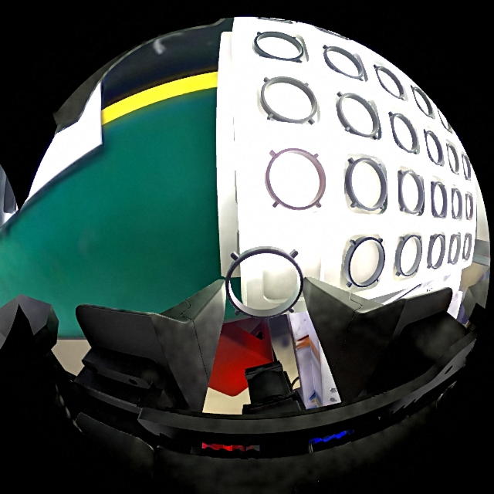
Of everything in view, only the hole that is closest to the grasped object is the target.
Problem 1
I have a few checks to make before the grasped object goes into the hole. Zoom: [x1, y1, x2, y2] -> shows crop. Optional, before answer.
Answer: [130, 120, 350, 340]
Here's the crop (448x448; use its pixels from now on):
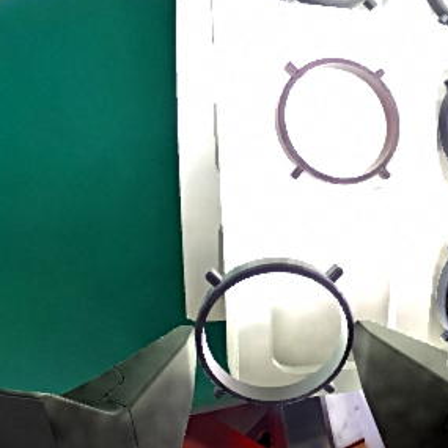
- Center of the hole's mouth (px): x=337, y=305
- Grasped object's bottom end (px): x=273, y=330
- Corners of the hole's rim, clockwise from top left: x=268, y=236, x=401, y=234, x=390, y=364, x=268, y=377
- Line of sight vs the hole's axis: 26°
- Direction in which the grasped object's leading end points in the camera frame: [0.00, -0.28, 0.96]
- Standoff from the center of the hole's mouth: 0.0220 m
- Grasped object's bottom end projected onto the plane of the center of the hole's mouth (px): x=262, y=309

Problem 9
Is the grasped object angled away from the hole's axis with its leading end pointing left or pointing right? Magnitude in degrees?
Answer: Right, 6°

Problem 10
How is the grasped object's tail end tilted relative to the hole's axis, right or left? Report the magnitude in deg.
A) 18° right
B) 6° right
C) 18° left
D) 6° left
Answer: D

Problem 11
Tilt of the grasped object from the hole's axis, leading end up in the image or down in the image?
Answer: Up

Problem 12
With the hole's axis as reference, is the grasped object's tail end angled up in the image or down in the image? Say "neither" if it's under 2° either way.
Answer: Down
